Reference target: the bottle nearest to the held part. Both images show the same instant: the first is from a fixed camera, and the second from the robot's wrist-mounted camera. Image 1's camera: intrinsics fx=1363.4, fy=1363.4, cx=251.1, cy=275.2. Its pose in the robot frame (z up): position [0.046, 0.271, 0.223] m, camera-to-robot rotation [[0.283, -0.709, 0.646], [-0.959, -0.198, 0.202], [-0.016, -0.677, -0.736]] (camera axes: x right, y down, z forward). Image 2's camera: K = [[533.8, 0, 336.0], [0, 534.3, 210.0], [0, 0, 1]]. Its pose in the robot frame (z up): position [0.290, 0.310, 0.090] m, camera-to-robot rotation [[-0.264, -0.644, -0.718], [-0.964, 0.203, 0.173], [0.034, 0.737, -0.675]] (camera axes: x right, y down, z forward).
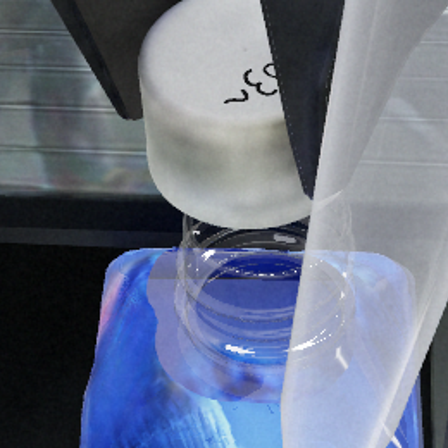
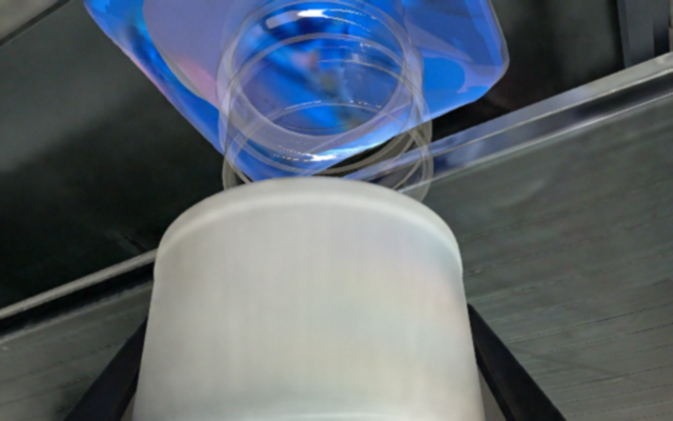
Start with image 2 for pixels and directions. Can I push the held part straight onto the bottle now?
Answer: Not yet. Swing the held part's back end 4° closer to the camera, pivoting on its leading end. Move the held part 3 mm right. Then guide it straight on.
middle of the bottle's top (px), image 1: (267, 216)
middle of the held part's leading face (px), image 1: (253, 150)
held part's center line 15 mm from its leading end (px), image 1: (248, 93)
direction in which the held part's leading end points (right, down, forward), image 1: [0.06, 0.63, 0.78]
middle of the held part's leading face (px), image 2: (310, 272)
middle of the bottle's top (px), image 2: (328, 185)
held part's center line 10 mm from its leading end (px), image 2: (310, 340)
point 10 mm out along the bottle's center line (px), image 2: (330, 233)
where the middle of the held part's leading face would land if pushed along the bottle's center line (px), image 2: (310, 186)
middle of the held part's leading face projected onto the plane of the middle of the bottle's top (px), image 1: (254, 211)
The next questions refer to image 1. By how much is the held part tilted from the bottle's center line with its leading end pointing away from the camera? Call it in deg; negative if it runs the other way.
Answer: 4
